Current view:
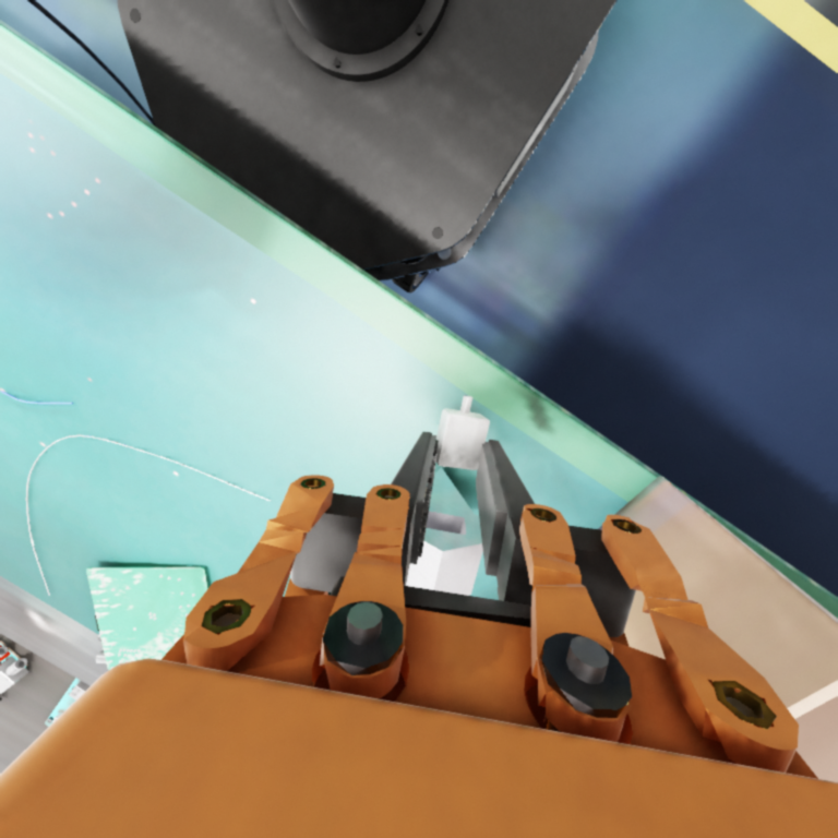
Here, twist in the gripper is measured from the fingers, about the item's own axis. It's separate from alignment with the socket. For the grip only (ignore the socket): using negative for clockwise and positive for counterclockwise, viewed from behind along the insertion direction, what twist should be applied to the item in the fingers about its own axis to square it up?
-16°
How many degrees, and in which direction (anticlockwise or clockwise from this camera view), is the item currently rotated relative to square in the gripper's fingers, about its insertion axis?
16°, anticlockwise
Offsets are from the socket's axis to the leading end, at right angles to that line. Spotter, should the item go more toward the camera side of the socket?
Yes
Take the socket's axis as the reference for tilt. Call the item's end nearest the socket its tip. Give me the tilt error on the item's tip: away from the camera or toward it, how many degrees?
Toward the camera, 5°
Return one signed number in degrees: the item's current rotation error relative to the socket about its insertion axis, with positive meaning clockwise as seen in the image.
-13
